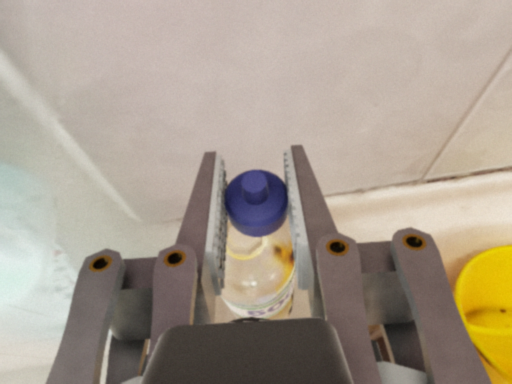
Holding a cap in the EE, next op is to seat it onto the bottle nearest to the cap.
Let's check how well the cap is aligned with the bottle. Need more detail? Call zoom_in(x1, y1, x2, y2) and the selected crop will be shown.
zoom_in(200, 150, 340, 290)
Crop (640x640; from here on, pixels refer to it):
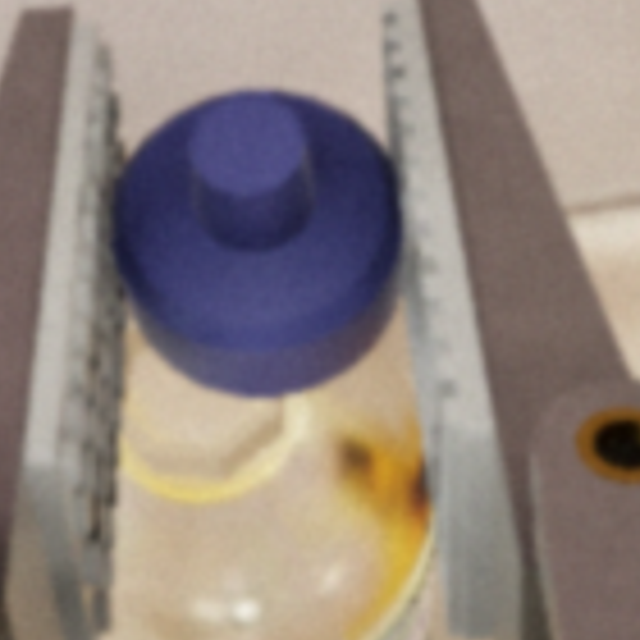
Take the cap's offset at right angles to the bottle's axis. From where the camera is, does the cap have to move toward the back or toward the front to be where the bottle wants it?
back
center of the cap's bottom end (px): [263, 266]
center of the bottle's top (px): [194, 372]
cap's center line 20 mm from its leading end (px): [248, 156]
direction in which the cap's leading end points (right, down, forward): [0.06, 0.47, 0.88]
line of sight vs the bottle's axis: 21°
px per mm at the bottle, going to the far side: 9.0
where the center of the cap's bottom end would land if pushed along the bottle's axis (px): [281, 379]
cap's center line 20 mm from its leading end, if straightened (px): [247, 163]
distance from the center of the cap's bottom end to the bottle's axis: 9 mm
